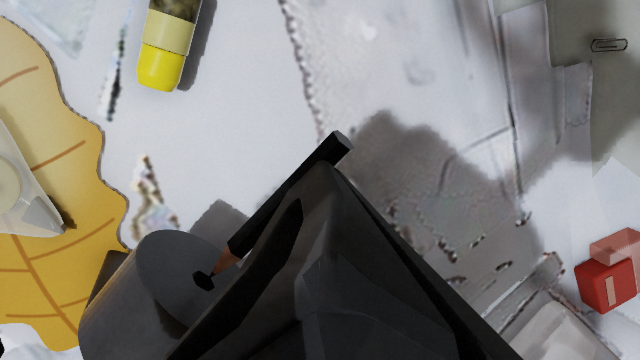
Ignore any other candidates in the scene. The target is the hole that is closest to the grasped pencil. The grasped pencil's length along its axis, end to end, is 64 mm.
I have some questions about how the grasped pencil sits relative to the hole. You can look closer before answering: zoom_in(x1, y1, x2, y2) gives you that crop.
zoom_in(150, 190, 270, 310)
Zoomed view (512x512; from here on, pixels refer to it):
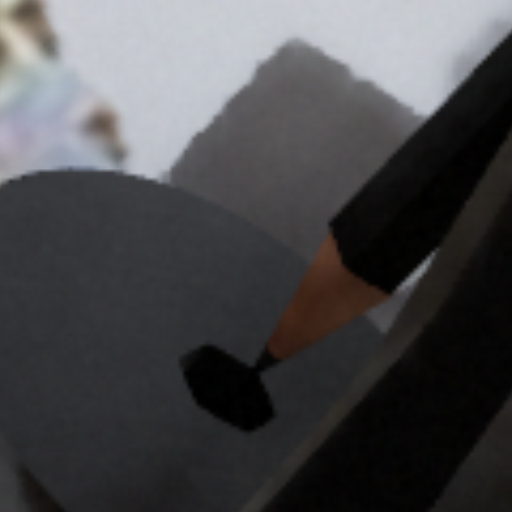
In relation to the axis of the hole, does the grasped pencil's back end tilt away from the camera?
No
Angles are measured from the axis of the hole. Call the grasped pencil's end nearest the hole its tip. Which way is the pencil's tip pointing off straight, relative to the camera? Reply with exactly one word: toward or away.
away
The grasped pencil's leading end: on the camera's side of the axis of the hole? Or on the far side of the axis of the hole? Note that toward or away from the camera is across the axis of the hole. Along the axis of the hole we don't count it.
Camera's side
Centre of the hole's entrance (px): (227, 387)
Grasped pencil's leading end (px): (247, 379)
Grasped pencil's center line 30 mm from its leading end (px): (492, 128)
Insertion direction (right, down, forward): [-0.65, 0.72, 0.24]
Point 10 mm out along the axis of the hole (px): (306, 297)
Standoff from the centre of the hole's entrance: 2.7 mm
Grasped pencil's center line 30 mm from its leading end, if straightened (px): (497, 96)
